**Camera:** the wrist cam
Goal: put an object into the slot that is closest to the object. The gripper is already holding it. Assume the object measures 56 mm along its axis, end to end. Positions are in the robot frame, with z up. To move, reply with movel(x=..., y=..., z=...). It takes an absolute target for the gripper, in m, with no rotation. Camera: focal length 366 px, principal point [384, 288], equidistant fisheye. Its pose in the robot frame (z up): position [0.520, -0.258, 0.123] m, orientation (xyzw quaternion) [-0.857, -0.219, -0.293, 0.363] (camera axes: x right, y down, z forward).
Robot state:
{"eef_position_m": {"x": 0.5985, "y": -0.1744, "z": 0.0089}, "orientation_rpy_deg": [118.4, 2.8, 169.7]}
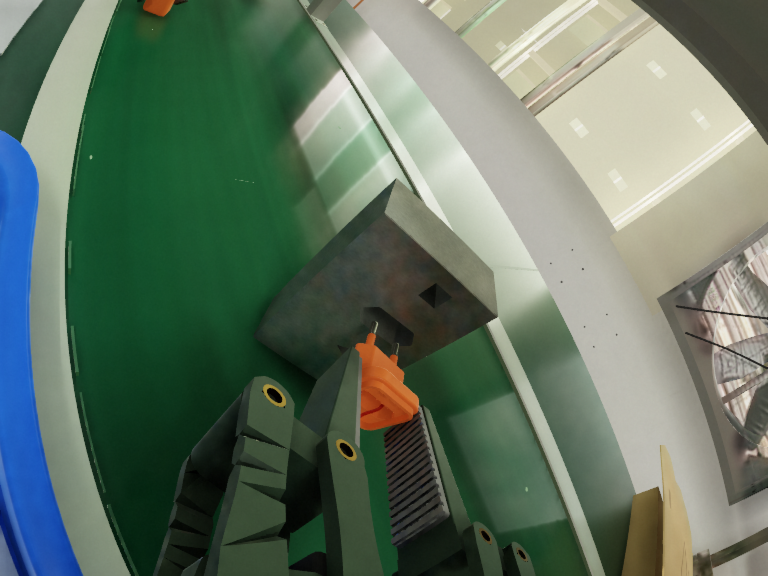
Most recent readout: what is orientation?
[118.4, 2.8, 169.7]
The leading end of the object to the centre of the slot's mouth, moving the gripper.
movel(x=0.5971, y=-0.1723, z=0.0108)
